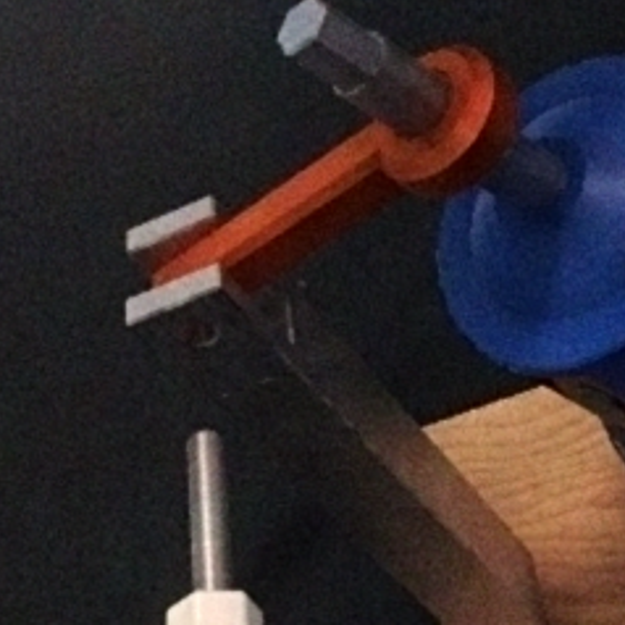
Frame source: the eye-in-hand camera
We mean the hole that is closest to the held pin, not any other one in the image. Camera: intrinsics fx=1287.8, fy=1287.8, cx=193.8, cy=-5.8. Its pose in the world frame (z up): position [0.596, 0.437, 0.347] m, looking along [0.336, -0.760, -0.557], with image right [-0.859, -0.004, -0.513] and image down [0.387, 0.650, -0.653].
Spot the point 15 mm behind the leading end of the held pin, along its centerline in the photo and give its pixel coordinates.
(209, 524)
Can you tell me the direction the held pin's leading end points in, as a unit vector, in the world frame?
[0.04, -1.00, 0.02]
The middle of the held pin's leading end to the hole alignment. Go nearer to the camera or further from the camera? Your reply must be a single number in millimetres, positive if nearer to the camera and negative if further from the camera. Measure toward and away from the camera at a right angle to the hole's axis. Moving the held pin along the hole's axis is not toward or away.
-7.5
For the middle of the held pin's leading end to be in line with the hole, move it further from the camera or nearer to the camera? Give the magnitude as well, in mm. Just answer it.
7.5 mm further
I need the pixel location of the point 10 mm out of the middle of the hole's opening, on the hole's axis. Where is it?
(201, 381)
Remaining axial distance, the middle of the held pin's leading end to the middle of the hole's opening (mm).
25.6 mm
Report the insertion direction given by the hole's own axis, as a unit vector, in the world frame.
[0.04, -1.00, 0.00]
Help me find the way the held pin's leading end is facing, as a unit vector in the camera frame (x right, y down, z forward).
[-0.04, -0.64, 0.76]
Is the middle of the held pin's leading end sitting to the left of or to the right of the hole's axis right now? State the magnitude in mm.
0.3 mm right
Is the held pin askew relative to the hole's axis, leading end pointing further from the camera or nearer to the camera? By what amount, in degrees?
1° nearer
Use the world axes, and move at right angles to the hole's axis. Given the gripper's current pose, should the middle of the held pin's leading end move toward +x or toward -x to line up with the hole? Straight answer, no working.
+x
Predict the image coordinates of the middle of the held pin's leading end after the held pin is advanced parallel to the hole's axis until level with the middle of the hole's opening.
(200, 309)
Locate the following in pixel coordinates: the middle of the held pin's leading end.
(205, 437)
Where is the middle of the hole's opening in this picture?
(199, 334)
